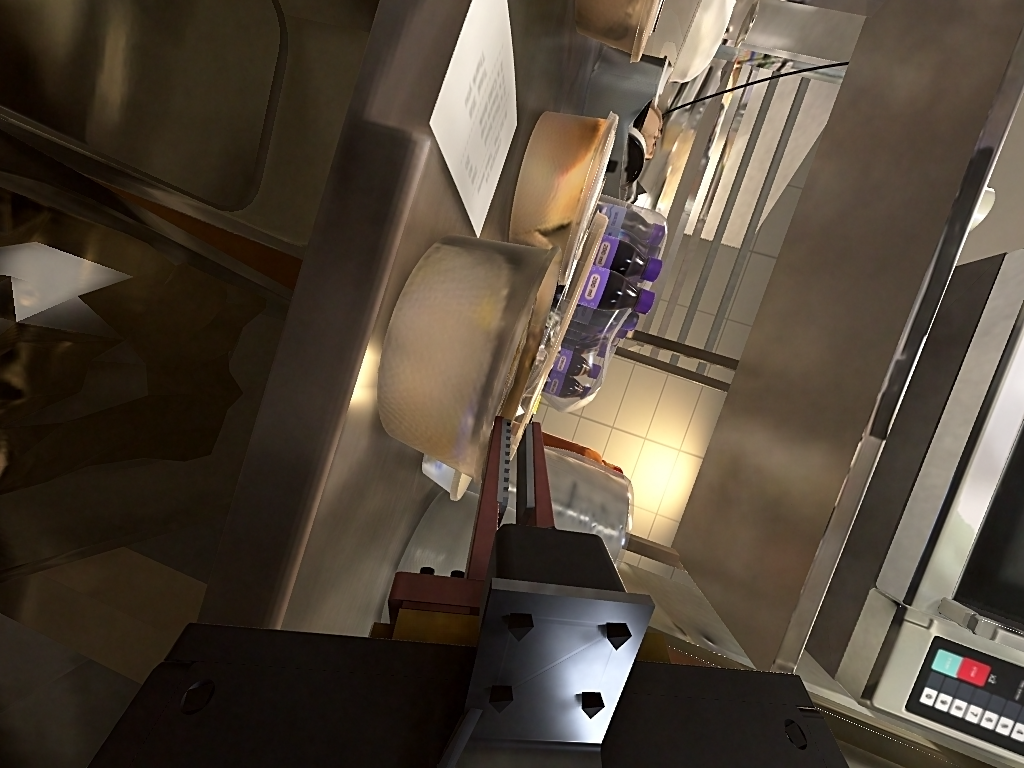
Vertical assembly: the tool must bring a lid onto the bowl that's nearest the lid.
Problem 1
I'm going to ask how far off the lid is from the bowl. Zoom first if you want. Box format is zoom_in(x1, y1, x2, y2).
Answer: zoom_in(280, 100, 800, 620)
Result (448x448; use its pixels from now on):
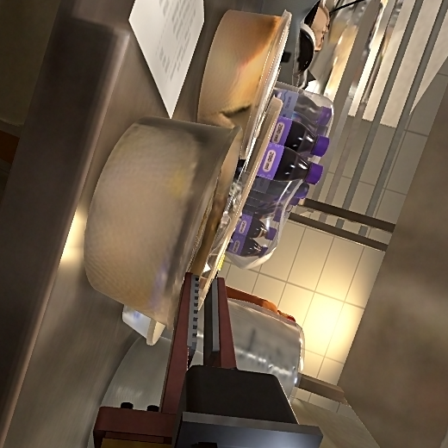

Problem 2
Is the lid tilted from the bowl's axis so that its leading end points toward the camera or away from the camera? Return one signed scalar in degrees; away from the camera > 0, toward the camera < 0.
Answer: -1.2

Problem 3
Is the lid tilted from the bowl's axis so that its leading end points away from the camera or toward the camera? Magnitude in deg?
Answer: toward, 1.2°

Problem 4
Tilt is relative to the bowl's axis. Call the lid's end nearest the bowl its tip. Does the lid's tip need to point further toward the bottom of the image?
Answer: Yes

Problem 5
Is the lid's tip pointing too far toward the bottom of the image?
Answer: No

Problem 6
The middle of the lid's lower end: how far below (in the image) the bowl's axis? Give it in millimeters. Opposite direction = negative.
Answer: -20.2

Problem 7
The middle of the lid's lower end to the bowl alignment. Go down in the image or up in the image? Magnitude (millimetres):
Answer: down, 20.2 mm
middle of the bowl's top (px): (210, 233)
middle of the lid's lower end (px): (229, 209)
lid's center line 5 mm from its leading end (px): (236, 212)
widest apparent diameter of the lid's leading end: 231 px
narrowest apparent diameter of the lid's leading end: 6 px
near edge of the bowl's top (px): (195, 237)
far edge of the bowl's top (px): (217, 231)
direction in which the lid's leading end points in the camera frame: [-0.93, -0.37, 0.08]
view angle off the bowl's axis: 85.4°
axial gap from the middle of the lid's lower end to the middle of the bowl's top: 7.7 mm
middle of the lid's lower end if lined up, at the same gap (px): (220, 236)
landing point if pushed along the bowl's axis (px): (219, 206)
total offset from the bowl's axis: 20.4 mm
